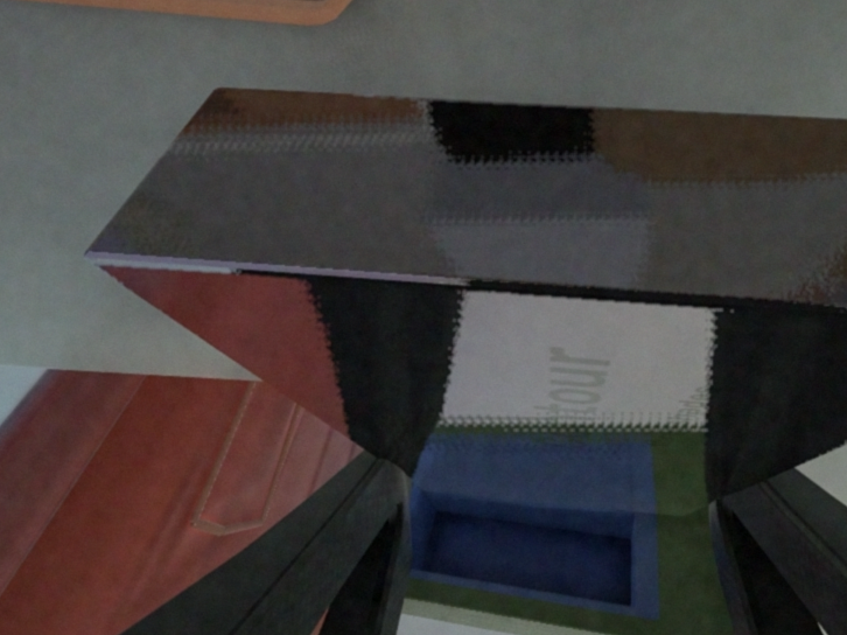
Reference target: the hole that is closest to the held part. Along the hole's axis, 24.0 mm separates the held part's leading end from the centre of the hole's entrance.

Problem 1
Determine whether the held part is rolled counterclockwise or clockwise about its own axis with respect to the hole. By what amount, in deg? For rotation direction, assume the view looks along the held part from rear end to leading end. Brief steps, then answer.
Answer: Across its leading end, its midline runs from (431, 450) to (680, 474)
Matched to the hole, that would run from (433, 443) to (681, 481)
So it's rolled about 3° counterclockwise
Answer: counterclockwise, 3°
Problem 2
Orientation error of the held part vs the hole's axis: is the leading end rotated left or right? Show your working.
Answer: Leading end at (554, 462)
50 mm back along its center line: (557, 401)
If it were straight, that would be at (532, 352)
The difference has a component of 24.1 px right
At about 6.31 px/mm, that's 24.1 / 6.31 = 3.8 mm
Its rear end leans asin(3.8 / 50) = 4° that way, so its leading end points left
Answer: left
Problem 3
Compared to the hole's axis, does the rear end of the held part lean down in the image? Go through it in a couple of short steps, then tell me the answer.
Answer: Leading end at (554, 462)
50 mm back along its center line: (557, 401)
If it were straight, that would be at (532, 352)
The difference has a component of 47.0 px down in the image
At about 6.02 px/mm, that's 47.0 / 6.02 = 7.8 mm
Its rear end leans asin(7.8 / 50) = 9° that way, so its leading end points up in the image
Answer: yes
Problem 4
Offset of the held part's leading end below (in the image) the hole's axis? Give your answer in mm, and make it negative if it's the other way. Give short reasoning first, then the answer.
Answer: Leading end at (554, 462), hole at (513, 538)
Gap along the axis ≈ 24.0 mm
Pushed straight in, it lands at (560, 494)
Its miss has a component of 43.7 px up in the image
Scale that way ≈ 4.45 px/mm
Offset = 43.7 / 4.45 = 9.8 mm
Answer: -9.8
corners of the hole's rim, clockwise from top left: (413, 482), (635, 513), (635, 607), (388, 565)
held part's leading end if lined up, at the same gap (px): (500, 511)
